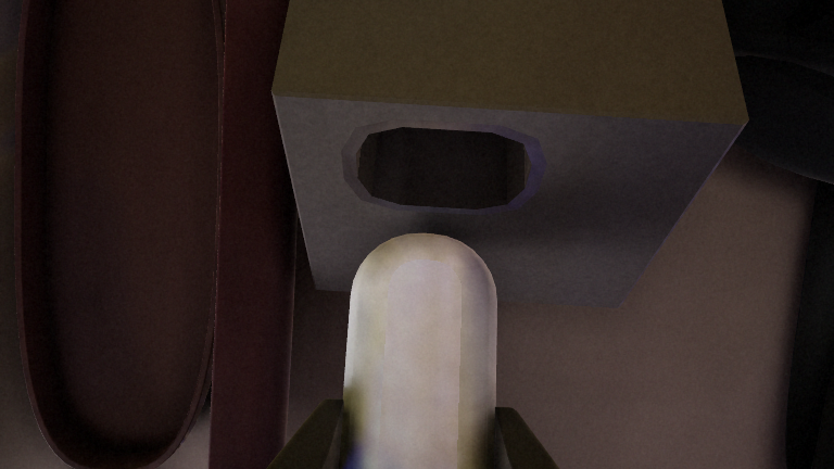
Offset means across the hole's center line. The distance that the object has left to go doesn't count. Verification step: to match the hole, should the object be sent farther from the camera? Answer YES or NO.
NO
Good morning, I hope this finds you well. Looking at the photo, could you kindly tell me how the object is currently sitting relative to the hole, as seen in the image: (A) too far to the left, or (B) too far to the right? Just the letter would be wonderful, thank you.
A
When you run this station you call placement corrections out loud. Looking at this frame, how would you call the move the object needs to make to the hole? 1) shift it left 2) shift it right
2
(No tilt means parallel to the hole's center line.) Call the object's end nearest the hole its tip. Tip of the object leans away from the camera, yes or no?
No
